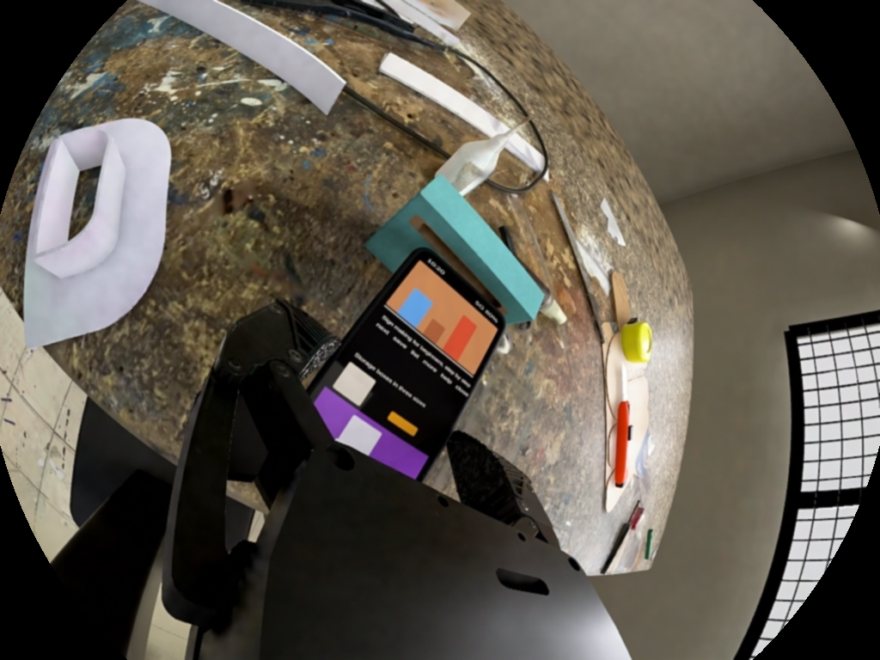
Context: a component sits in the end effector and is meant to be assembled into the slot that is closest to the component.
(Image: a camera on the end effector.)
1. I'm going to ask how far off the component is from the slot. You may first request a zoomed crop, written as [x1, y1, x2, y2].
[200, 140, 610, 550]
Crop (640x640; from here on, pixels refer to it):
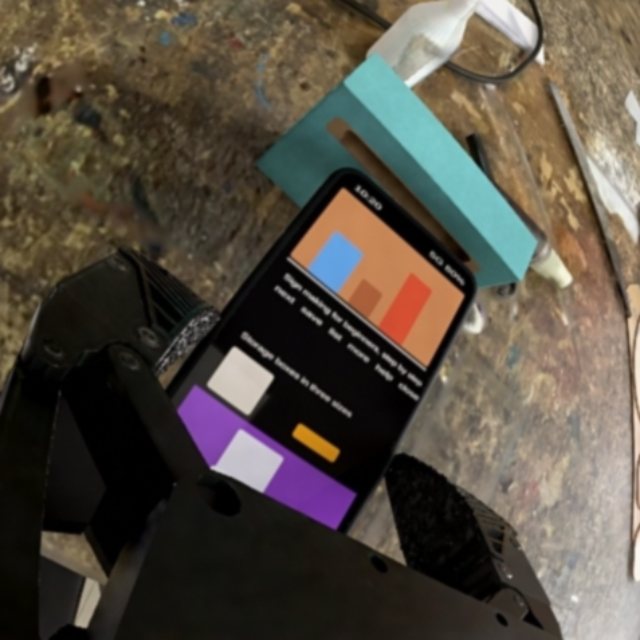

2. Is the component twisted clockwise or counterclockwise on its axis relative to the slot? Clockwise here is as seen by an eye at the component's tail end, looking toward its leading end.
Counterclockwise
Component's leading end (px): [414, 224]
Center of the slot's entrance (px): [407, 200]
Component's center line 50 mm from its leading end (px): [356, 315]
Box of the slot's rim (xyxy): [339, 130, 468, 263]
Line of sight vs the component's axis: 54°
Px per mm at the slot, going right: 2.3
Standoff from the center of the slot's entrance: 10.4 mm
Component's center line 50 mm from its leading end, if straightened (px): [356, 316]
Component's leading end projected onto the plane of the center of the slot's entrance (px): [424, 208]
